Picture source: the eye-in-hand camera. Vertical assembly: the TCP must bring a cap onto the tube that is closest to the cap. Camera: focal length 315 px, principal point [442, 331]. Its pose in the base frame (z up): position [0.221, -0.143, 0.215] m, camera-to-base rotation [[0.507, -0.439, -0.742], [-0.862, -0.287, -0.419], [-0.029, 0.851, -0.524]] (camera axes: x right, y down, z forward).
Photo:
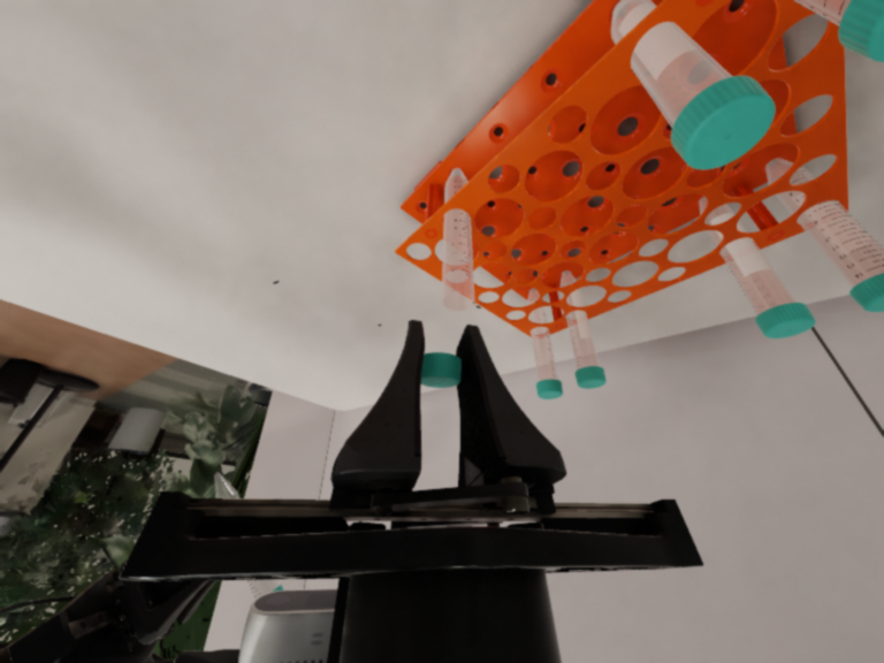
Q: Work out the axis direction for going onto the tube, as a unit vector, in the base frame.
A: [0.00, 0.00, -1.00]

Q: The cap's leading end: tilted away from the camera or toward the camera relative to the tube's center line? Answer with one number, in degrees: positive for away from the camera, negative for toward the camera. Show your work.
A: Leading end at [439, 360]
10 mm back along its center line: [438, 380]
If it were straight, that would be at [438, 380]
The difference has a component of 0.8 px away from the camera
At about 0.85 px/mm, that's 0.8 / 0.85 = 0.9 mm
Its tail end leans asin(0.9 / 10) = 5° that way, so its leading end points toward the camera
Answer: -5

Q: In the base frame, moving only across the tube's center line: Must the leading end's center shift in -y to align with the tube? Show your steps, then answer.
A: Move right ≈ 8.5 mm, along [0.51, -0.86, 0.00]
Move away from the camera ≈ -7.3 mm, along [-0.86, -0.51, 0.00]
y: 8.5 × -0.86 + -7.3 × -0.51 = -3.6 mm
Answer: Yes

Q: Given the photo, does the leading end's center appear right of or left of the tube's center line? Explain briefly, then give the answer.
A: Leading end at [439, 360], tube at [458, 301]
Gap along the axis ≈ 29.6 mm
Pushed straight on, it lands at [441, 310]
Its miss has a component of 16.6 px left
Scale that way ≈ 1.94 px/mm
Offset = 16.6 / 1.94 = 8.6 mm
Answer: Left

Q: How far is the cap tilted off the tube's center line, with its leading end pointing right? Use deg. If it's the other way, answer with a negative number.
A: 0

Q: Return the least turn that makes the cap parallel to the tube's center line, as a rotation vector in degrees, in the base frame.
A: [-3, 5, 0]

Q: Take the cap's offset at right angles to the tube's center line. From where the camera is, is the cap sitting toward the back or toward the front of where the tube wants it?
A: back

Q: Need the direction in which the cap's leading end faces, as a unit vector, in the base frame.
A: [0.08, 0.04, -1.00]

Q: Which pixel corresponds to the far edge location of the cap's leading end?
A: [439, 368]

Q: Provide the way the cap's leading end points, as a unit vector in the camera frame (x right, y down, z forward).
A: [0.03, -0.90, 0.44]

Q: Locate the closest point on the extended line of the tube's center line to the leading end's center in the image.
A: [457, 353]
